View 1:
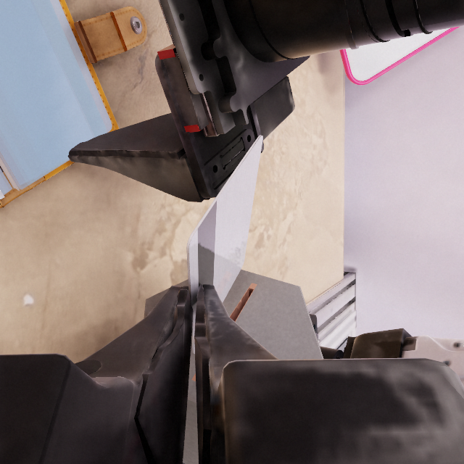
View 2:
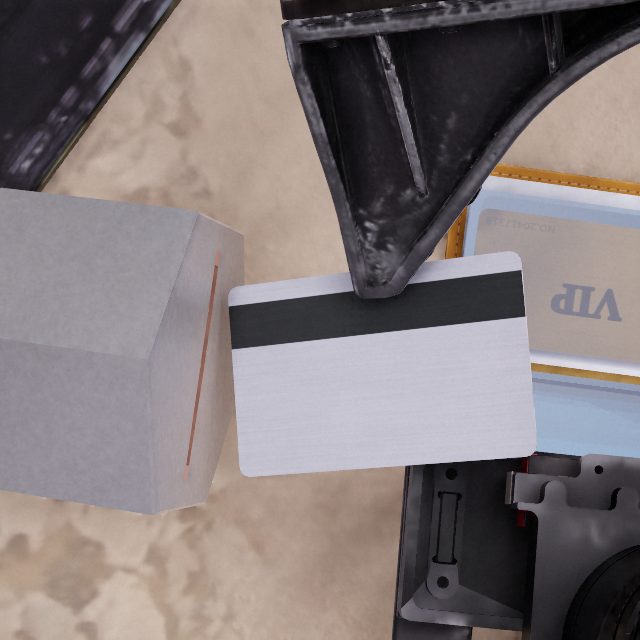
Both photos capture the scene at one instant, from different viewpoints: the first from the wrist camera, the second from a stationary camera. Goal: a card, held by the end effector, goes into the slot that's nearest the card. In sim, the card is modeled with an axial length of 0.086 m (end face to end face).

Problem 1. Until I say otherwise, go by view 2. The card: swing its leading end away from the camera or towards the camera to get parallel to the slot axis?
towards

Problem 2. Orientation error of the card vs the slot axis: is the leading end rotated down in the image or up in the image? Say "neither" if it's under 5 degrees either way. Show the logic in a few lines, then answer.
Leading end at [234, 382]
50 mm back along its center line: [400, 365]
If it were straight, that would be at [407, 406]
The difference has a component of 40.0 px up in the image
At about 3.67 px/mm, that's 40.0 / 3.67 = 10.9 mm
Its tail end leans asin(10.9 / 50) = 13° that way, so its leading end points down in the image
=> down

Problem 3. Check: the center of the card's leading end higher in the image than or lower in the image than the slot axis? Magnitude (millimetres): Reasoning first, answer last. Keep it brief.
Leading end at [234, 382], slot at [202, 365]
Gap along the axis ≈ 8.4 mm
Pushed straight in, it lands at [206, 378]
Its miss has a component of 12.0 px down in the image
Scale that way ≈ 3.54 px/mm
Offset = 12.0 / 3.54 = 3.4 mm
=> 3.4 mm lower

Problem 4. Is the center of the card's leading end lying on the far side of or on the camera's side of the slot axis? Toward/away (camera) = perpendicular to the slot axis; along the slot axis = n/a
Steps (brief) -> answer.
View 2: leading end at [234, 382], slot at [202, 365]
View 1: leading end at [220, 306], slot at [227, 326]
Let g be the gap along the axis, d the offset away from view 2's camera, and s the offset downward in view 2
s ≈ 3.4 mm
In view 2 it looks 9.6 mm out along the axis: 0.96 g + 0.29 d = 9.6
In view 1 it looks -3.3 mm across the axis (right is positive): -0.89 d + 0.46 s = -3.3
Solving: g = 8.3 mm, d = 5.5 mm
=> far side
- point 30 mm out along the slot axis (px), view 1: [226, 280]
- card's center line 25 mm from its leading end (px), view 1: [222, 279]
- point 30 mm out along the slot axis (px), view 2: [305, 379]
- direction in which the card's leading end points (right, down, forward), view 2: [-0.92, 0.11, 0.38]
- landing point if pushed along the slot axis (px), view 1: [220, 318]
